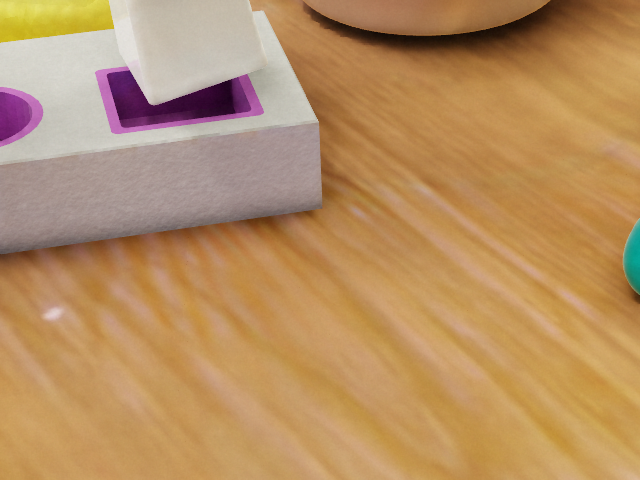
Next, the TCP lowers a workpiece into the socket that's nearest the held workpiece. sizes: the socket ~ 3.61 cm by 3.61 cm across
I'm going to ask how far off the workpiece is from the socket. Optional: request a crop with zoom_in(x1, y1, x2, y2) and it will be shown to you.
zoom_in(0, 0, 340, 340)
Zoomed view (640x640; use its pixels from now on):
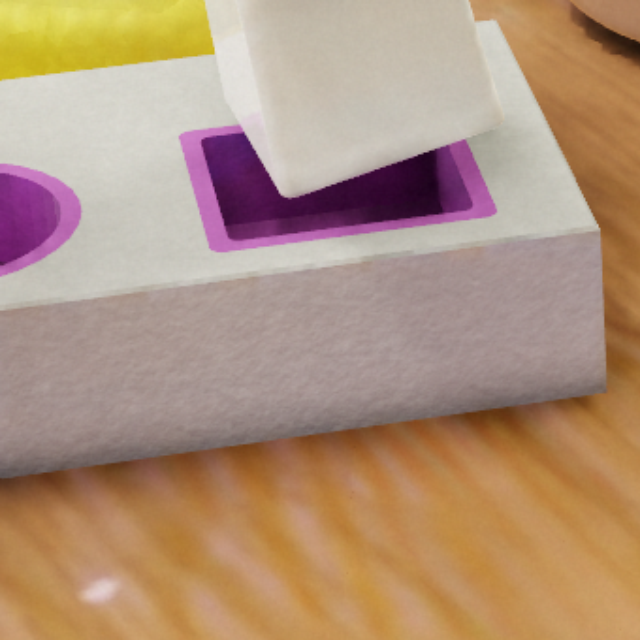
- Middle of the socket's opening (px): (334, 172)
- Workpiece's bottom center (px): (363, 112)
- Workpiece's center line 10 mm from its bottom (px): (348, 55)
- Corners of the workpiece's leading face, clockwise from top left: (224, 99), (437, 27), (508, 126), (284, 204)
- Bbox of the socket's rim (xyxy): [199, 108, 475, 242]
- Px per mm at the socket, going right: 6.7
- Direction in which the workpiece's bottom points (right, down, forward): [0.18, 0.79, 0.59]
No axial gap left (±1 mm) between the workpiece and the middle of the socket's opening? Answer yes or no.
No
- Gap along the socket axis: 7.6 mm
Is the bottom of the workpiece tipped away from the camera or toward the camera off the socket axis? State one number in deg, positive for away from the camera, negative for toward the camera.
5
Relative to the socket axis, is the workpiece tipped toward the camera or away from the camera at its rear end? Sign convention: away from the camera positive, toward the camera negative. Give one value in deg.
-5
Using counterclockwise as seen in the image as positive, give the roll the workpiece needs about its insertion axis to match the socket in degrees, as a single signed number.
-7
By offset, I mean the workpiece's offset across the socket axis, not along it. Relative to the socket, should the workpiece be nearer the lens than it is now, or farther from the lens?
Nearer
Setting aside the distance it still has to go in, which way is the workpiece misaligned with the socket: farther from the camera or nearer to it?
Farther
